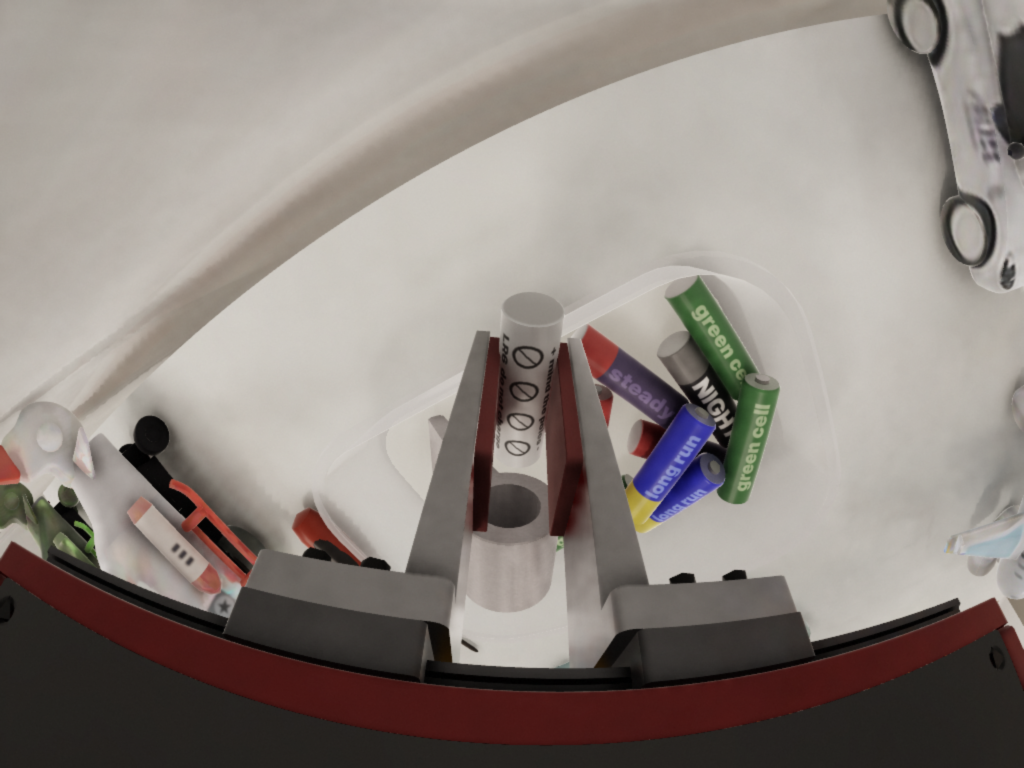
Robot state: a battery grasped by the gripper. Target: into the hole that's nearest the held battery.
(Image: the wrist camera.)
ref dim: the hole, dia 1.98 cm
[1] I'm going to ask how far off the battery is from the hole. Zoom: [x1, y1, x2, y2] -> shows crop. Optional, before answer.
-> [350, 240, 690, 580]
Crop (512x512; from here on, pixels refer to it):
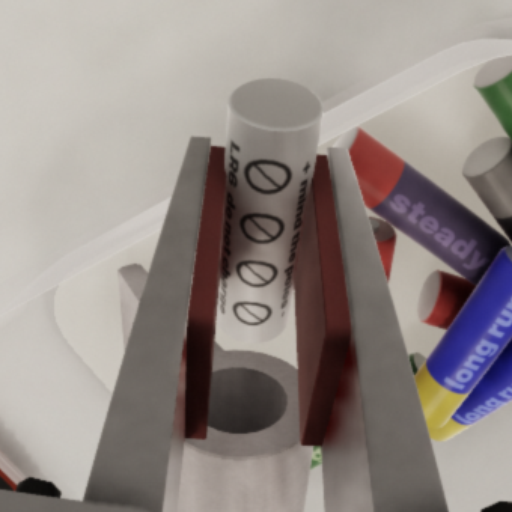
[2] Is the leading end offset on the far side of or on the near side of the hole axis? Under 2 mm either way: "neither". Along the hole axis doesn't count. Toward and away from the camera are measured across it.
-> Far side
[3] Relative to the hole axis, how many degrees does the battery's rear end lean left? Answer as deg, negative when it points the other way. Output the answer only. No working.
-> -2.4
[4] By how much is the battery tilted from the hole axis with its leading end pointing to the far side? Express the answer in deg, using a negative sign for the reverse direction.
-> 14.3
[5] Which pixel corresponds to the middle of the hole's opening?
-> (238, 398)
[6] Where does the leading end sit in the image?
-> (251, 322)
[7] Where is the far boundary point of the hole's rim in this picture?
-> (240, 367)
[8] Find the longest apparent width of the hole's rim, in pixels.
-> 98
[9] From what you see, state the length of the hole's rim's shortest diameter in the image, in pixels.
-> 66
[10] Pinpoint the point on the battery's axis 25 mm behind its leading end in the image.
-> (262, 227)
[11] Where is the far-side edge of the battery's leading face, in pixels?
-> (252, 297)
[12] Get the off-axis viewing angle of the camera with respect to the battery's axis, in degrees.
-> 39.4
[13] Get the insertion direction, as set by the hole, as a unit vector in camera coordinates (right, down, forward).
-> [-0.03, 0.89, 0.46]
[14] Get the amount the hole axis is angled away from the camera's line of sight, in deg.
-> 47.1
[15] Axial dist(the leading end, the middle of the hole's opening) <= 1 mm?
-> No
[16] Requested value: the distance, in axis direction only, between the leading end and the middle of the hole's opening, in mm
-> 16
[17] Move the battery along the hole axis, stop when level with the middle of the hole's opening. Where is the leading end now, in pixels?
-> (248, 385)
